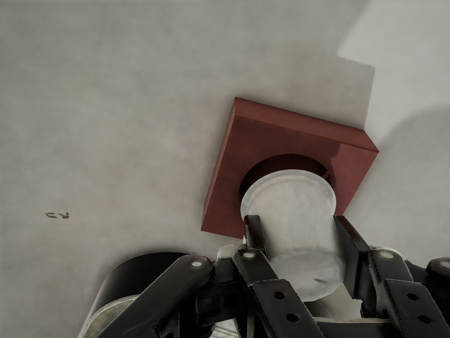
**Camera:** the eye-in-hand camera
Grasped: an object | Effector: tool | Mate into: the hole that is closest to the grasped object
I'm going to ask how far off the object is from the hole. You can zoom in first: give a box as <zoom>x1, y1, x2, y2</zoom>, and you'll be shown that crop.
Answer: <zoom>200, 110, 390, 300</zoom>
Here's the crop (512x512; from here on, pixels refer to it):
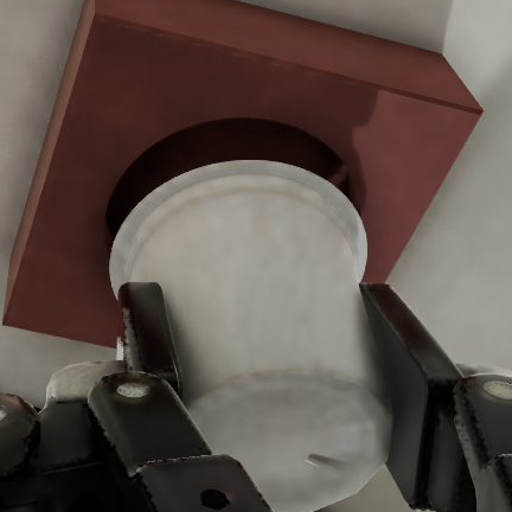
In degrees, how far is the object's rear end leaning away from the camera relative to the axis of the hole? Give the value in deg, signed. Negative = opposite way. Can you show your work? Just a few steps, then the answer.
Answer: Leading end at [236, 261]
30 mm back along its center line: [260, 374]
If it were straight, that would be at [259, 370]
The difference has a component of 4.0 px further from the camera
At about 4.18 px/mm, that's 4.0 / 4.18 = 1.0 mm
Its rear end leans asin(1.0 / 30) = 2° that way, so its leading end points nearer to the camera
So: 2
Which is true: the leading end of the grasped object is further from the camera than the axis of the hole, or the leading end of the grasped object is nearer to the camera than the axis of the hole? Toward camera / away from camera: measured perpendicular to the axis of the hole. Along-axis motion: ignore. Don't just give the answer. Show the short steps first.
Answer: Leading end at [236, 261], hole at [231, 228]
Gap along the axis ≈ 5.6 mm
Pushed straight in, it lands at [232, 244]
Its miss has a component of 16.1 px further from the camera
Scale that way ≈ 3.92 px/mm
Offset = 16.1 / 3.92 = 4.1 mm
So: further
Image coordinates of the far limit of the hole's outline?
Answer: [251, 321]
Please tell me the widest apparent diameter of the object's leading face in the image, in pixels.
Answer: 257 px
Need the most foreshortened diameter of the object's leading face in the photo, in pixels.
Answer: 194 px
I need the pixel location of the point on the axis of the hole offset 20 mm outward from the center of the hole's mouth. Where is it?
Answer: [245, 292]
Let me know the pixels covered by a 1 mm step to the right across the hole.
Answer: 5.0
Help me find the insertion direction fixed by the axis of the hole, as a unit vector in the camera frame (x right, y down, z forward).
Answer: [0.02, -0.53, 0.85]
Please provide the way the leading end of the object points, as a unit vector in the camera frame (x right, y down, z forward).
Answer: [0.01, -0.56, 0.83]
